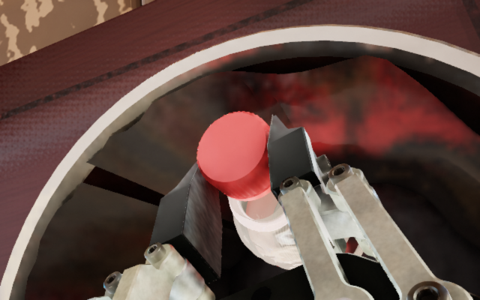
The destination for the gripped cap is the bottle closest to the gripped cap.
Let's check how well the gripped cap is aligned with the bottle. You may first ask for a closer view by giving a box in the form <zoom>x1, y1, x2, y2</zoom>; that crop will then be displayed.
<zoom>140, 60, 320, 240</zoom>
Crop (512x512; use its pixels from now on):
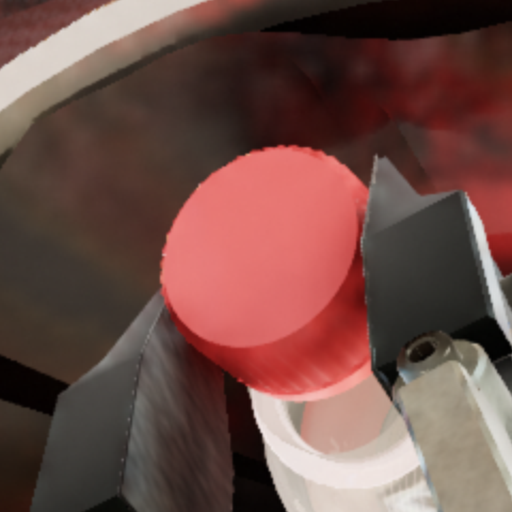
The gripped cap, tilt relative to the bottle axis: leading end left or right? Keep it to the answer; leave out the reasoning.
right
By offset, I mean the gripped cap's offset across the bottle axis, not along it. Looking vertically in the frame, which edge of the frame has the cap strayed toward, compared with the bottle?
The top edge
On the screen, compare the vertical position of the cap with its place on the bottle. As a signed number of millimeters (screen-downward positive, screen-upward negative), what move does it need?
+8.4 mm
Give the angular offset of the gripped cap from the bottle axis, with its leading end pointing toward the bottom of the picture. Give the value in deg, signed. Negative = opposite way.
8
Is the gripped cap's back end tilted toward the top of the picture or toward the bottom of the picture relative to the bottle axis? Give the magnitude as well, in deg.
8° up
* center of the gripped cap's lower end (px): (312, 295)
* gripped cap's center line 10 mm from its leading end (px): (282, 268)
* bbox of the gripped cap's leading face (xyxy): [214, 195, 417, 401]
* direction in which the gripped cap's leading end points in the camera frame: [0.42, 0.39, 0.82]
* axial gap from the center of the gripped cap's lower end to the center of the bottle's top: 17.6 mm
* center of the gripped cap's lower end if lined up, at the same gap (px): (314, 355)
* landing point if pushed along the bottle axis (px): (349, 323)
